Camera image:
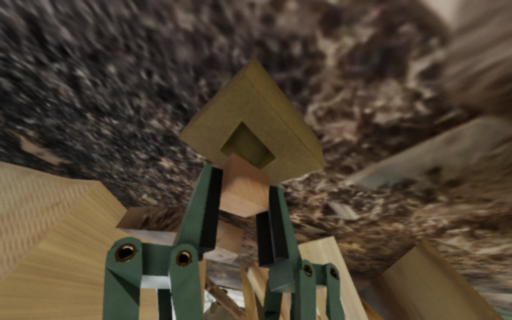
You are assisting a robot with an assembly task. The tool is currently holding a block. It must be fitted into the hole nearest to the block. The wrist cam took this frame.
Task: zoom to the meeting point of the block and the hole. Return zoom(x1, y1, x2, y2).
zoom(190, 70, 320, 200)
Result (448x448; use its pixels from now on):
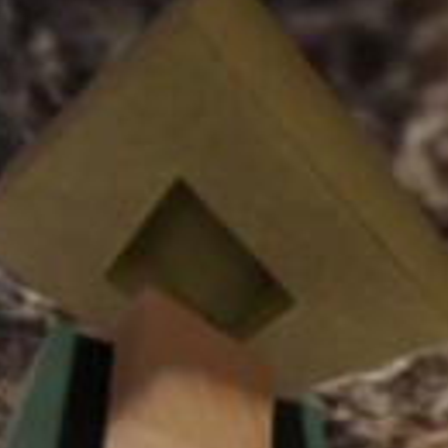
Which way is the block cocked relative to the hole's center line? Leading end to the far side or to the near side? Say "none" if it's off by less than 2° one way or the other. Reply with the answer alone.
Near side
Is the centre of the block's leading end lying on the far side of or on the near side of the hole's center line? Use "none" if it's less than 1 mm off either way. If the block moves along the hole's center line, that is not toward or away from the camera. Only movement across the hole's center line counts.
Far side
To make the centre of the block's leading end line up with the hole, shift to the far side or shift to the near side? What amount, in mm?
Near side, 7.2 mm
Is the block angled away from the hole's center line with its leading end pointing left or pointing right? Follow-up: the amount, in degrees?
Left, 7°
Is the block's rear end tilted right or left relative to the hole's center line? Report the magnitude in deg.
Right, 7°
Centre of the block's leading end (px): (180, 358)
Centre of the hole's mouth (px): (199, 286)
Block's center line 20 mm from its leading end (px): (168, 443)
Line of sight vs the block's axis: 63°
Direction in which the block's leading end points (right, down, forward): [0.09, -0.84, 0.53]
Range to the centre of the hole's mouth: 13.9 cm
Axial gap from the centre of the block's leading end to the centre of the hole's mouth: 16.0 mm
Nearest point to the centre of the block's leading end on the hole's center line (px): (184, 339)
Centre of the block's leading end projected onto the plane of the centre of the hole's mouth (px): (195, 306)
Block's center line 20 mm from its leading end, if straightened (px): (158, 436)
